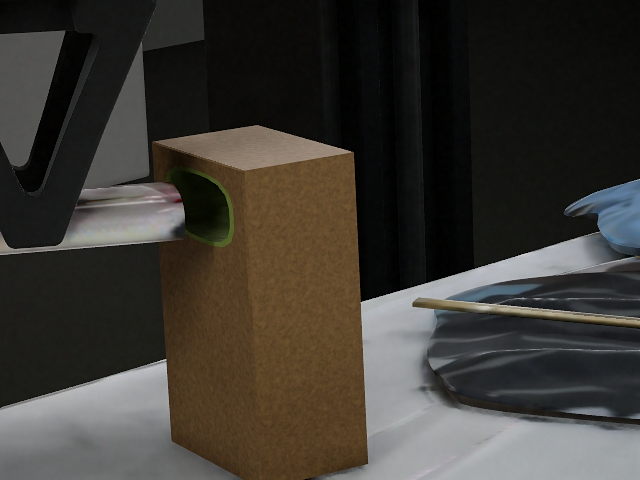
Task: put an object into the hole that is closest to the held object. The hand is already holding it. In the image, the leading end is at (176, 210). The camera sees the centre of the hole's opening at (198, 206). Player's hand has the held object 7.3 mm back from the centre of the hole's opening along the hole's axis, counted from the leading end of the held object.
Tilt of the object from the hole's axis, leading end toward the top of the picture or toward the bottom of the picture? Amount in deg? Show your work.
Leading end at (176, 210)
20 mm back along its center line: (104, 216)
If it were straight, that would be at (110, 221)
The difference has a component of 6.6 px toward the top of the picture
At about 3.66 px/mm, that's 6.6 / 3.66 = 1.8 mm
Its tail end leans asin(1.8 / 20) = 5° that way, so its leading end points toward the bottom of the picture
=> 5 degrees down

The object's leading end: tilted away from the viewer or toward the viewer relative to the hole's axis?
Toward

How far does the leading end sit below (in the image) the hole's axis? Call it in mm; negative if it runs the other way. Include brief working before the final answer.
Leading end at (176, 210), hole at (198, 206)
Gap along the axis ≈ 7.3 mm
Pushed straight in, it lands at (199, 206)
Its miss has a component of 0.1 px toward the bottom of the picture
Scale that way ≈ 3.6 px/mm
Offset = 0.1 / 3.6 = 0.0 mm
=> 0.0

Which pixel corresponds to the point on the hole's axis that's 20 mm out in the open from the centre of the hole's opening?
(134, 217)

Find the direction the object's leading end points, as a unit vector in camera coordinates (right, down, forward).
[0.98, -0.08, 0.20]
